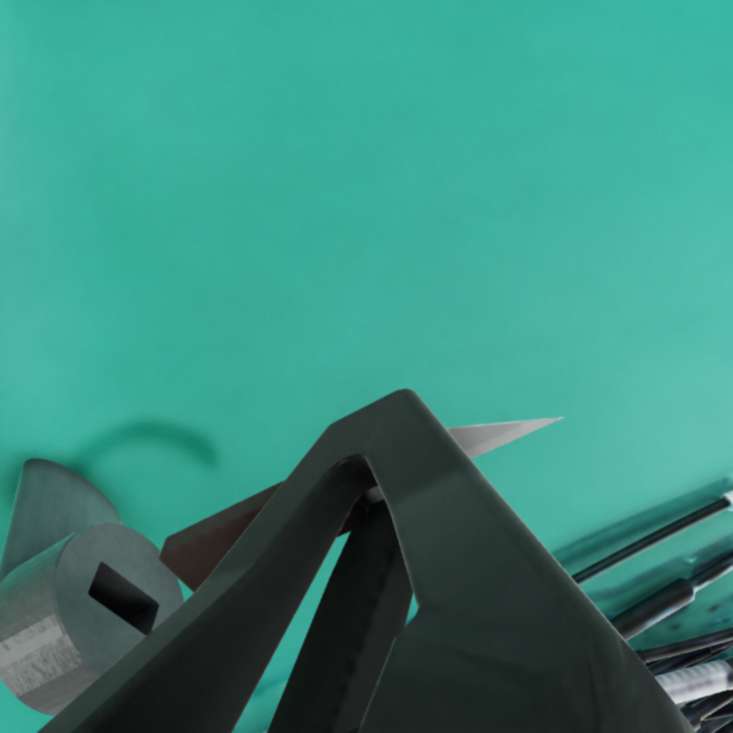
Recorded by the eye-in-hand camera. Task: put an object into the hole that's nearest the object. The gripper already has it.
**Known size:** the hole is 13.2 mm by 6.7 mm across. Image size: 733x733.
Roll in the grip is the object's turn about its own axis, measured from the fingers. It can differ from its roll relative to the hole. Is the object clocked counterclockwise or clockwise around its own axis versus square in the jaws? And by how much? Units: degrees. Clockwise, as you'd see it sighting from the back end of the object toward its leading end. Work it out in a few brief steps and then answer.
Across its leading end, its midline runs from (156, 549) to (200, 590)
Square in the fingers, that would run from (156, 549) to (200, 590)
So it's rolled about 0°
So: 0°

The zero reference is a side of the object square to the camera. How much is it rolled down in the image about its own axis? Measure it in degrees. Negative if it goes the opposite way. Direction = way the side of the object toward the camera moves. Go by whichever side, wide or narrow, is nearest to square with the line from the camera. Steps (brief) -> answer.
Across its leading end, its midline runs from (156, 549) to (200, 590)
Square to the camera, that would run from (165, 539) to (191, 601)
So it's rolled about 35° down in the image
So: 35

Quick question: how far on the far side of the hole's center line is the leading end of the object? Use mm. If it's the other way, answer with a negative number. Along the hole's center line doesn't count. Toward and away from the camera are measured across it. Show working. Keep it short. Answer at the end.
Leading end at (178, 570), hole at (125, 599)
Gap along the axis ≈ 12.7 mm
Pushed straight in, it lands at (123, 599)
Its miss has a component of 1.4 px toward the camera
Scale that way ≈ 4.64 px/mm
Offset = 1.4 / 4.64 = 0.3 mm
So: -0.3

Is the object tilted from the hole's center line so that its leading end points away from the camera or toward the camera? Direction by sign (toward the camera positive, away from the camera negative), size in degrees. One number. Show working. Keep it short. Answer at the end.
If it were straight, the object would be seen about 49° from end-on
It's seen about 52° from end-on
Its back end leans 52 - 49 = 3° away from the camera, so its leading end points toward the camera
So: 3

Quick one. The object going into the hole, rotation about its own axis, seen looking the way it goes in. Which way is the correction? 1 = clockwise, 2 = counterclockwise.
2

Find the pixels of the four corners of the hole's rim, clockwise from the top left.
(100, 560), (159, 604), (149, 637), (87, 594)

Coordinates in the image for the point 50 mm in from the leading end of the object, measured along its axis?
(456, 441)

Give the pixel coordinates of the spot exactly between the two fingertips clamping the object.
(396, 441)

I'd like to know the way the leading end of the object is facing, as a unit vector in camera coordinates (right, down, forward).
[-0.83, 0.43, 0.36]

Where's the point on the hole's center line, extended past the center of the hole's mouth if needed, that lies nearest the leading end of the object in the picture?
(180, 570)

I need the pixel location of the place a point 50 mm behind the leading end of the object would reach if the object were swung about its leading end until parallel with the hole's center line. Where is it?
(443, 429)
